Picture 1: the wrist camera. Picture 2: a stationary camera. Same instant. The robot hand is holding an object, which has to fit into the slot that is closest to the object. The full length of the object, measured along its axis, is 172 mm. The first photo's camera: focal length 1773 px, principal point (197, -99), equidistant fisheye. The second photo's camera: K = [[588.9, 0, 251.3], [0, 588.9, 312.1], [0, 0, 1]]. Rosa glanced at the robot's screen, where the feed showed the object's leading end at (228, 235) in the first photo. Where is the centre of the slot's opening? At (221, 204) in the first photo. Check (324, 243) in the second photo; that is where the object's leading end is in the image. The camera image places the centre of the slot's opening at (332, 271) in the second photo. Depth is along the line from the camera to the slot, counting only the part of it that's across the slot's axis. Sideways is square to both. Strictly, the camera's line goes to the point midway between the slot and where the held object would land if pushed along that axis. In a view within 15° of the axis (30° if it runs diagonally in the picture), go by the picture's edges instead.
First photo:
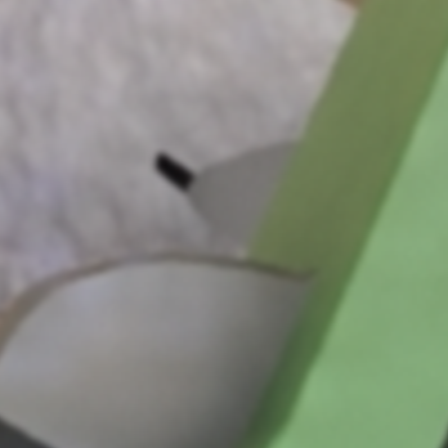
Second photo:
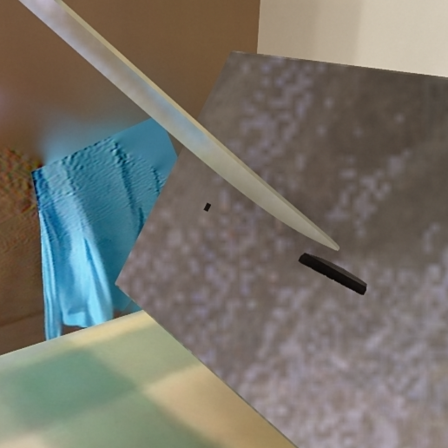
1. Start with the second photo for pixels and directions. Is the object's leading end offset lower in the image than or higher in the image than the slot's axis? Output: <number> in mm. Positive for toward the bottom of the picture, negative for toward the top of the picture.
-3
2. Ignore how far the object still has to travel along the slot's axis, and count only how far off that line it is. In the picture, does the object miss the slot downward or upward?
It misses upward in the picture.
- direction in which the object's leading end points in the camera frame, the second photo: [0.61, 0.31, 0.73]
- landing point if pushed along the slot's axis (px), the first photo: (218, 239)
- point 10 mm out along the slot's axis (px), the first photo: (257, 187)
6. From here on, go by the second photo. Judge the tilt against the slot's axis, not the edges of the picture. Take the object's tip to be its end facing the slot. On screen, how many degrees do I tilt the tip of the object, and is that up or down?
3.9°, up
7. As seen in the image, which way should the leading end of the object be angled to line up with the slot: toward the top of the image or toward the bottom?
top
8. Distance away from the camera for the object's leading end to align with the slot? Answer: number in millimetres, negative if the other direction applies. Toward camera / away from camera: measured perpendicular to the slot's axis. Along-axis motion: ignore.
-2
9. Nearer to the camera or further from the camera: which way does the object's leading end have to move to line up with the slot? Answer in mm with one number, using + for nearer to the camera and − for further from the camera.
2
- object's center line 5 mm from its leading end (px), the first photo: (243, 229)
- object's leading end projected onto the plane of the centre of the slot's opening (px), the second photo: (335, 250)
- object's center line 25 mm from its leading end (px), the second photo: (226, 169)
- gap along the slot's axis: 3 mm
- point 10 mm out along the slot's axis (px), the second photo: (294, 250)
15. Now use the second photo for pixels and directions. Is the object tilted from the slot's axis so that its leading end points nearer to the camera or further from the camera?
further
